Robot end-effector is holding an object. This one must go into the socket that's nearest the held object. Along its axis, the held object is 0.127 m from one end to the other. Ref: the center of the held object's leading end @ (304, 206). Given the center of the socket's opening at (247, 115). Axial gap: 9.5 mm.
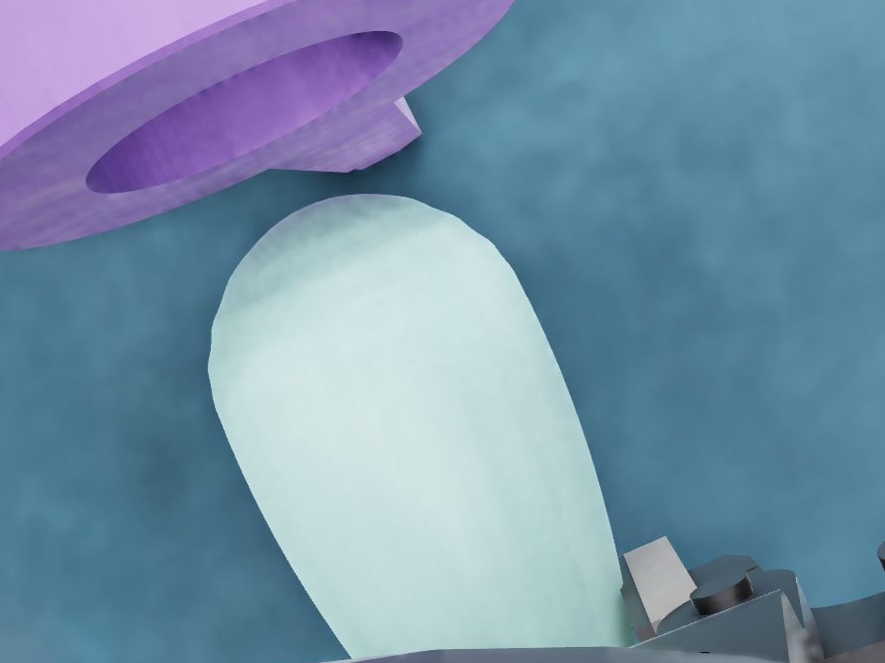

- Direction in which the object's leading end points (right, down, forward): [-0.41, -0.91, -0.09]
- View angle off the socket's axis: 77 degrees
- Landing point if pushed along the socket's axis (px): (262, 119)
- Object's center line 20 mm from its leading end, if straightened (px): (395, 391)
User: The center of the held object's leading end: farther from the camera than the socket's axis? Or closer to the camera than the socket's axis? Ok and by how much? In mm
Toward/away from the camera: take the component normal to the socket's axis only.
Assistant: 4.3 mm farther
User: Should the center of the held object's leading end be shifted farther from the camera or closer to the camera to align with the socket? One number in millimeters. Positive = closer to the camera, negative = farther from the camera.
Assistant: +4.3
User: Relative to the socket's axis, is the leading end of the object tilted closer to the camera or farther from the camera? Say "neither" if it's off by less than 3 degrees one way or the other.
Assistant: Closer
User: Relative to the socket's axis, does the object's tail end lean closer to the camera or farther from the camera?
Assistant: Farther
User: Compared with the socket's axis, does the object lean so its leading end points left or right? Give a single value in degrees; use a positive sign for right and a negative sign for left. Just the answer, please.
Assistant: +1
